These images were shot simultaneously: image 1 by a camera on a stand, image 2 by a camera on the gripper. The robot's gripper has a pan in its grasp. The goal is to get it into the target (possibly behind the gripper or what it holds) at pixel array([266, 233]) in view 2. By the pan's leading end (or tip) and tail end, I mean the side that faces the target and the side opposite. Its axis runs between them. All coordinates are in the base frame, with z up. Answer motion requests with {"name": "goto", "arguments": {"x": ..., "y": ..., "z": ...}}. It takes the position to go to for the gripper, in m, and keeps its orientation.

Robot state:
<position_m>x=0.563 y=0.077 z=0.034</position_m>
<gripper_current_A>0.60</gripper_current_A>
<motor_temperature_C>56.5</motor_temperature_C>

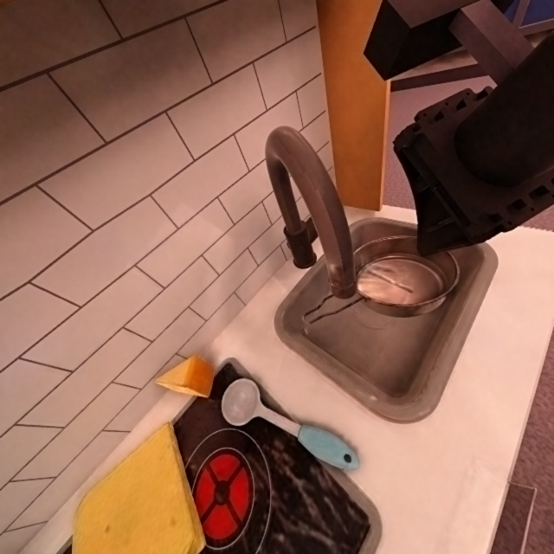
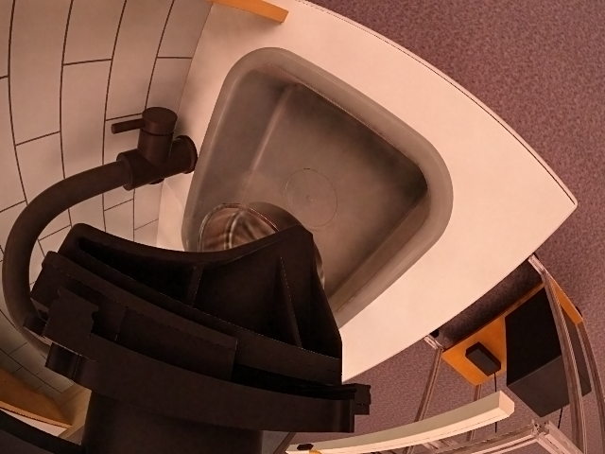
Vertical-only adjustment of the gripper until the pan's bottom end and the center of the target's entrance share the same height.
{"name": "goto", "arguments": {"x": 0.563, "y": 0.077, "z": 0.018}}
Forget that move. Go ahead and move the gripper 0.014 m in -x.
{"name": "goto", "arguments": {"x": 0.549, "y": 0.077, "z": 0.034}}
